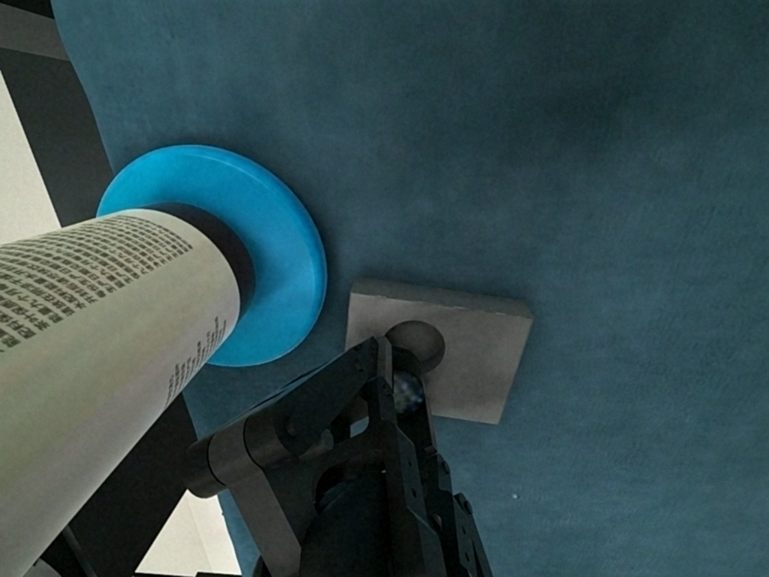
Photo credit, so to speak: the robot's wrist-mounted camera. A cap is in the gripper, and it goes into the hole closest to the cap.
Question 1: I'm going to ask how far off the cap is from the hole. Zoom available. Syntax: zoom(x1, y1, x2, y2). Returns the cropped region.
zoom(320, 300, 500, 480)
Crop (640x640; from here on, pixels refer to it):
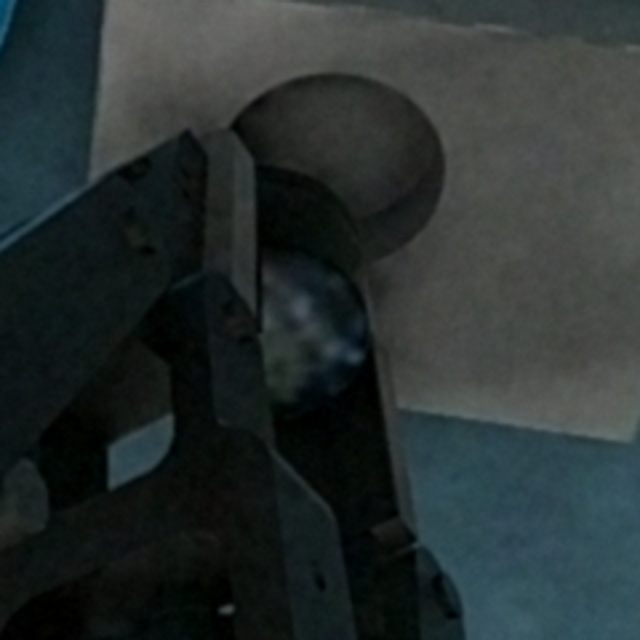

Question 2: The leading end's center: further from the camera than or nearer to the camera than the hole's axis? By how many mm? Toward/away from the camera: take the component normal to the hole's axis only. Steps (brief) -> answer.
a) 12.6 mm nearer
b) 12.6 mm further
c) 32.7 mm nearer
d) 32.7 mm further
Leading end at x=257, y=250, hole at x=328, y=175
Gap along the axis ≈ 1.5 mm
Pushed straight in, it lands at x=258, y=244
Its miss has a component of 73.7 px further from the camera
Scale that way ≈ 5.84 px/mm
Offset = 73.7 / 5.84 = 12.6 mm
So: b
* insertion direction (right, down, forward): [0.08, -0.40, 0.91]
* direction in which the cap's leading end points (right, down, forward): [0.04, -0.42, 0.91]
